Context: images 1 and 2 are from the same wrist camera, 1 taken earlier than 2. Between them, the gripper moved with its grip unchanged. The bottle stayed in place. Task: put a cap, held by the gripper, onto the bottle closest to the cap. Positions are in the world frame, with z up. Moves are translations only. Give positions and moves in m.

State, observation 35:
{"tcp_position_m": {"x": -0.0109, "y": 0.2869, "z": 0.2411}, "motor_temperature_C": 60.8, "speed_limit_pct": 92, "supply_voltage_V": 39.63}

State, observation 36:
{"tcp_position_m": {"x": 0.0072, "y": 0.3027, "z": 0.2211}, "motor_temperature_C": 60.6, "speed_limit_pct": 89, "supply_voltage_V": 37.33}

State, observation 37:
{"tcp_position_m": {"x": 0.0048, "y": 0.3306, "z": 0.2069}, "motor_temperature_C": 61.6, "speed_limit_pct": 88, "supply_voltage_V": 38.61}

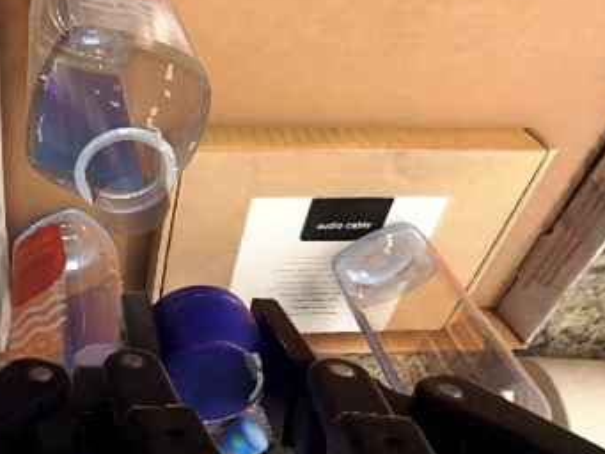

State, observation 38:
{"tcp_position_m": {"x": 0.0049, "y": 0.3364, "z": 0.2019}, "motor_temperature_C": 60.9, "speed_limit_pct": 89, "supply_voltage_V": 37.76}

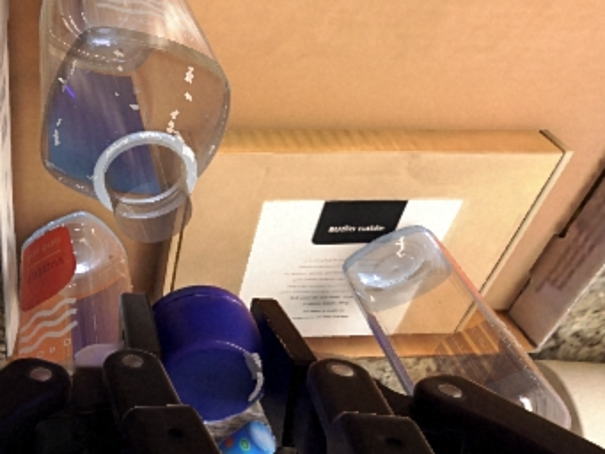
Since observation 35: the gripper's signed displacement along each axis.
{"x": 0.0158, "y": 0.0495, "z": -0.0392}
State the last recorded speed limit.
89%
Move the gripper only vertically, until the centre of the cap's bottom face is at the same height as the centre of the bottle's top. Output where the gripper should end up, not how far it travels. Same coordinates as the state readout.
{"x": 0.0049, "y": 0.3364, "z": 0.1701}
